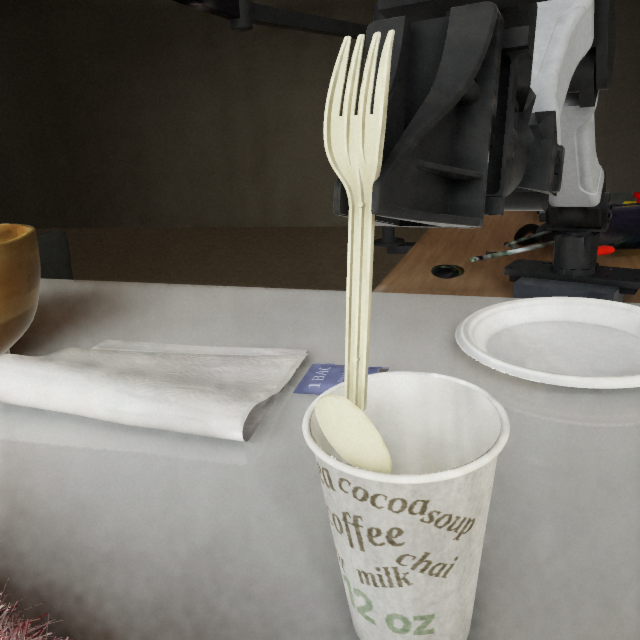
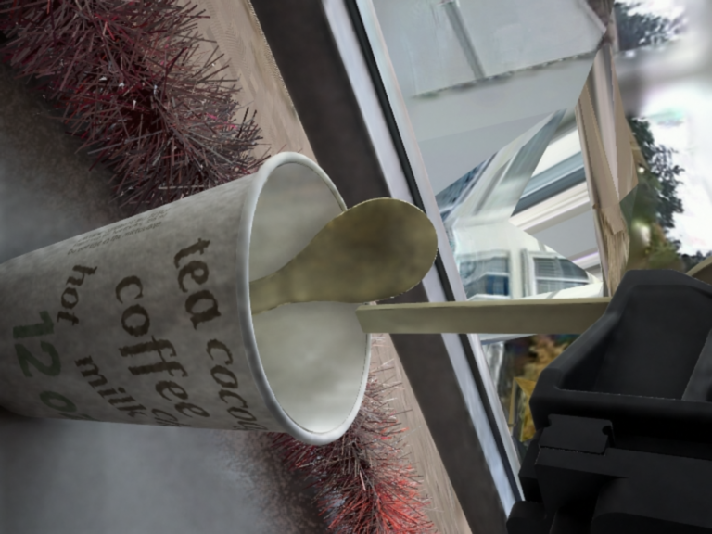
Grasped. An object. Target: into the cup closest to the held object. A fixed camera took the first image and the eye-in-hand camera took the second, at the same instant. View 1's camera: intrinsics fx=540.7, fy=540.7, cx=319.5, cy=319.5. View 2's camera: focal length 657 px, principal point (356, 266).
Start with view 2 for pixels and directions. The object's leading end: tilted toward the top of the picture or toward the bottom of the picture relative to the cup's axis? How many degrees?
4.8° up
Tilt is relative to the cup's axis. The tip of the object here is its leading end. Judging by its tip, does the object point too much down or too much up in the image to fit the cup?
up
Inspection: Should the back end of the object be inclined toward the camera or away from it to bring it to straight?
The back end should be inclined 9.6° away from the camera.
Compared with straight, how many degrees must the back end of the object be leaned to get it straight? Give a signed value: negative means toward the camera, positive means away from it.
+9.6°
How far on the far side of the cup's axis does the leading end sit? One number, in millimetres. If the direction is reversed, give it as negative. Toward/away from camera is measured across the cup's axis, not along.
19.2
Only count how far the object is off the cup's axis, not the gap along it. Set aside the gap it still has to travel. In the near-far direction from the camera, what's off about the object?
It's too far from the camera.
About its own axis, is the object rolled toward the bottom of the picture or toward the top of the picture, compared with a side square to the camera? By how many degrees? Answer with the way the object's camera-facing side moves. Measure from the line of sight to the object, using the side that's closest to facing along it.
35.8° down
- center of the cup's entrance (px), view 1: (404, 415)
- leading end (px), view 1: (354, 409)
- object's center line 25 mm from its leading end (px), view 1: (356, 352)
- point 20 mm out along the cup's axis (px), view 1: (403, 373)
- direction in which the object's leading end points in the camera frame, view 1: [-0.02, 0.98, 0.20]
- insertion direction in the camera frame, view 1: [0.08, 0.94, 0.34]
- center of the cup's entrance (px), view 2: (317, 294)
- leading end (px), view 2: (360, 319)
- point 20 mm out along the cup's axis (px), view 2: (378, 285)
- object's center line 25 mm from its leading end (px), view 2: (430, 317)
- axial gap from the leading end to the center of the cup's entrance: 5.5 mm
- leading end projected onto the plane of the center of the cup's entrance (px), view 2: (345, 321)
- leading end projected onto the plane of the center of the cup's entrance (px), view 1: (355, 420)
